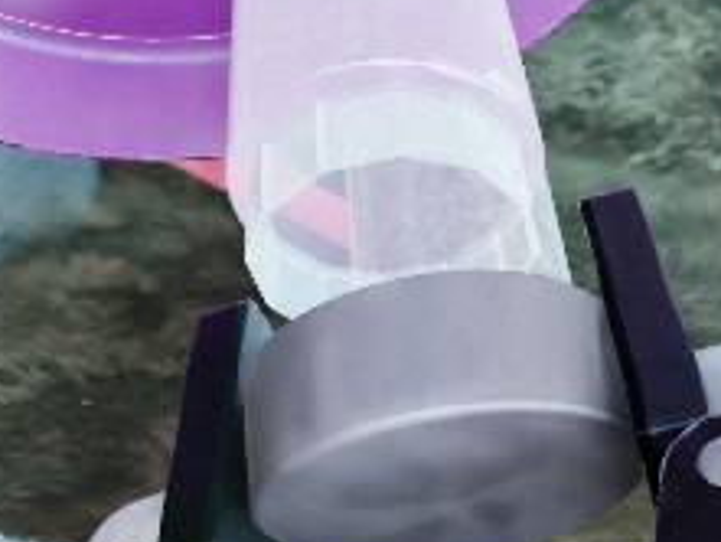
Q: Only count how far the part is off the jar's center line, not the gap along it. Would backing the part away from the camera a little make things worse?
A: No
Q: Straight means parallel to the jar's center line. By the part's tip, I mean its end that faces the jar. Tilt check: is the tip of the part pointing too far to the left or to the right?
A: left
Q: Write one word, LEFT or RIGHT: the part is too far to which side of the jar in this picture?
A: RIGHT
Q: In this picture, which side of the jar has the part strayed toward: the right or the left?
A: It has strayed toward the right.
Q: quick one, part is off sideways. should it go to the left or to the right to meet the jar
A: to the left
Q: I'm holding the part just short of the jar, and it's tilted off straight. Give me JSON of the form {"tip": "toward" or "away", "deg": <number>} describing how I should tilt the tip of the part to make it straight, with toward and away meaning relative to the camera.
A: {"tip": "away", "deg": 6}
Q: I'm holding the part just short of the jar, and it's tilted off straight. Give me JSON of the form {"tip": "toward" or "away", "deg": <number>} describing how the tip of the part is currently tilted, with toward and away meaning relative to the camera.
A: {"tip": "toward", "deg": 6}
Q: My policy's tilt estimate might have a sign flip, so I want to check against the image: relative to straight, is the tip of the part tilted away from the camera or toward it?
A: The tip is tilted toward the camera.
